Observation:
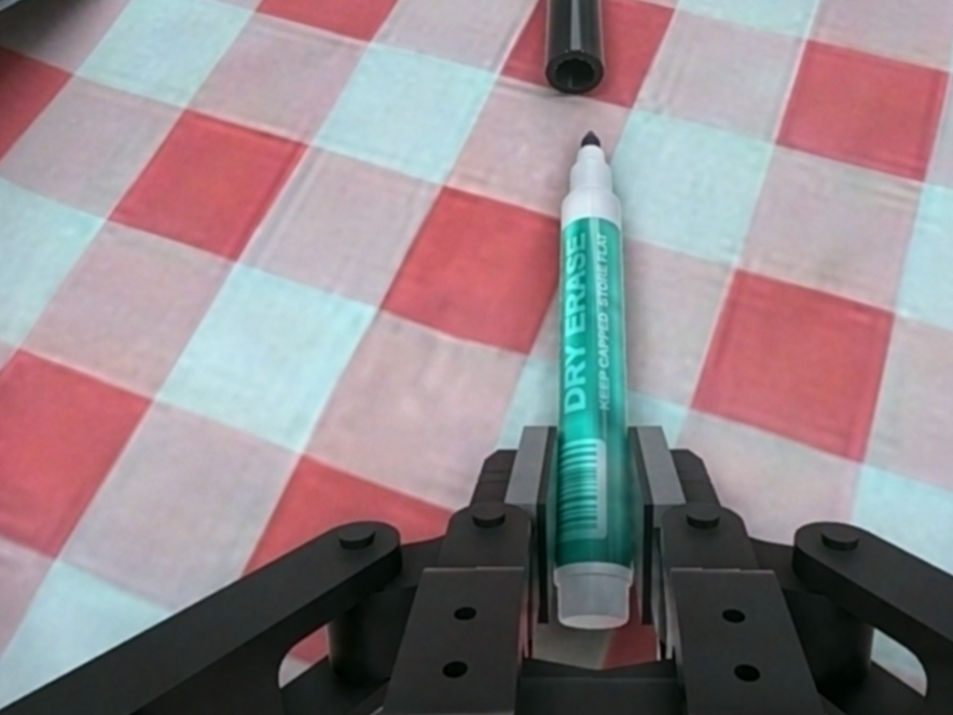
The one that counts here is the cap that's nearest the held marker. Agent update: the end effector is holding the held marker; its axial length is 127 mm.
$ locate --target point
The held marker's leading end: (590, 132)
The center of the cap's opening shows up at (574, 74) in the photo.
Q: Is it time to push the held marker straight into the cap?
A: Not yet. Swing the held marker's rear end 7.3 degrees away from the camera, pivoting on its leading end. Move the held marker 4.1 mm left and 2.2 mm toward the camera. Then push it straight in.
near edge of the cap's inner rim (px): (574, 58)
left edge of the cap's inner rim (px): (554, 74)
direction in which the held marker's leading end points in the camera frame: [0.02, -0.86, 0.50]
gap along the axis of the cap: 18.4 mm
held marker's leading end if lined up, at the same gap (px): (575, 127)
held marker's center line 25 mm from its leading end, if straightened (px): (591, 210)
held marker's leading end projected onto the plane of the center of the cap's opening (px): (589, 79)
